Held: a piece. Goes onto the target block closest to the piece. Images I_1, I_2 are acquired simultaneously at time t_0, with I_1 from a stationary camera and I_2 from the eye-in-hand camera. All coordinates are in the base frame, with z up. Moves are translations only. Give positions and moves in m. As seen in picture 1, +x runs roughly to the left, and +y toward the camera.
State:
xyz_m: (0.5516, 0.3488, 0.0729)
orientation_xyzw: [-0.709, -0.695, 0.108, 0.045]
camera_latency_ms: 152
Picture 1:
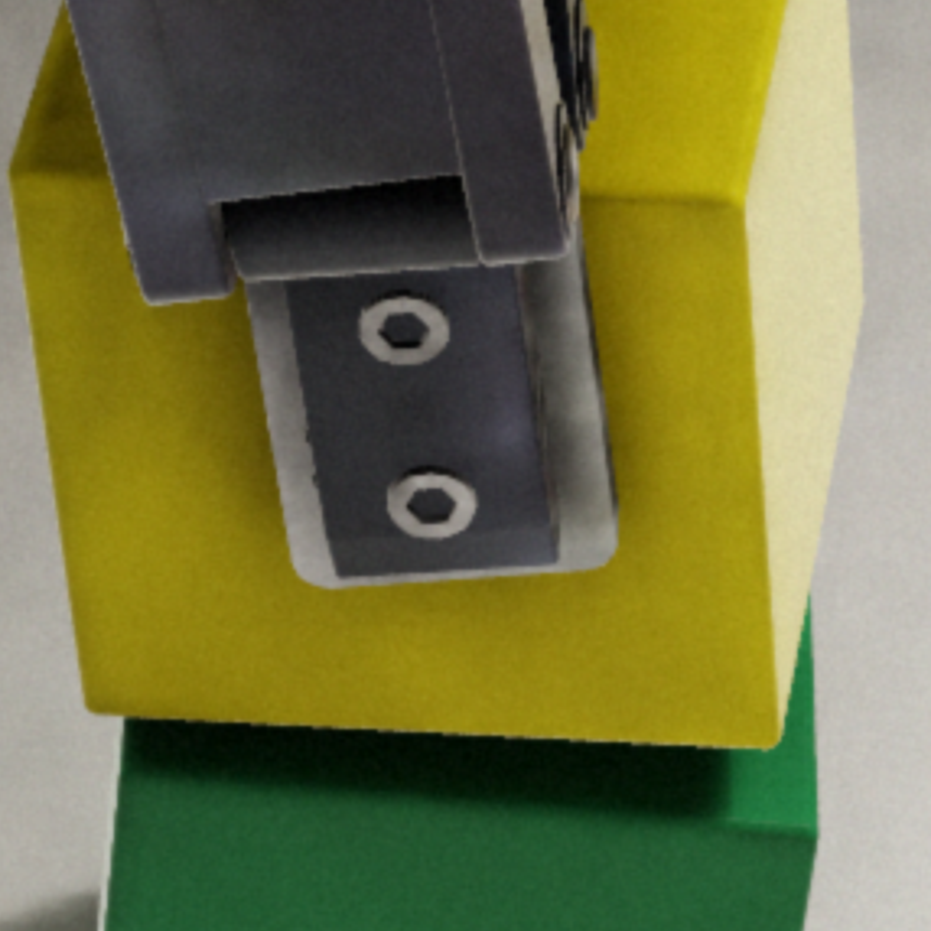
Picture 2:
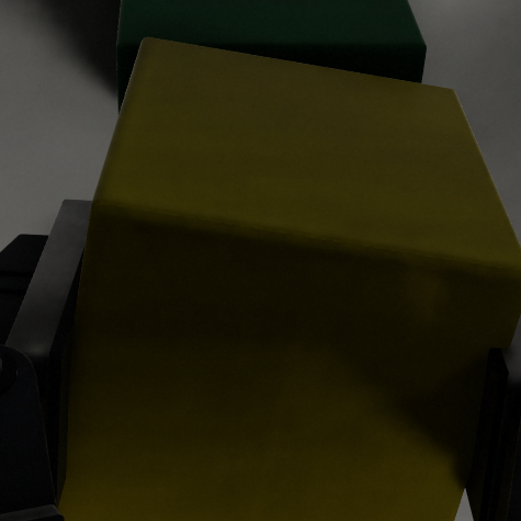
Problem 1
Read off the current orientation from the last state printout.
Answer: [-0.709, -0.695, 0.108, 0.045]
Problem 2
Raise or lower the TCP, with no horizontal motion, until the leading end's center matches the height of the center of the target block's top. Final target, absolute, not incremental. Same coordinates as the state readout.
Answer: (0.5516, 0.3488, 0.0654)
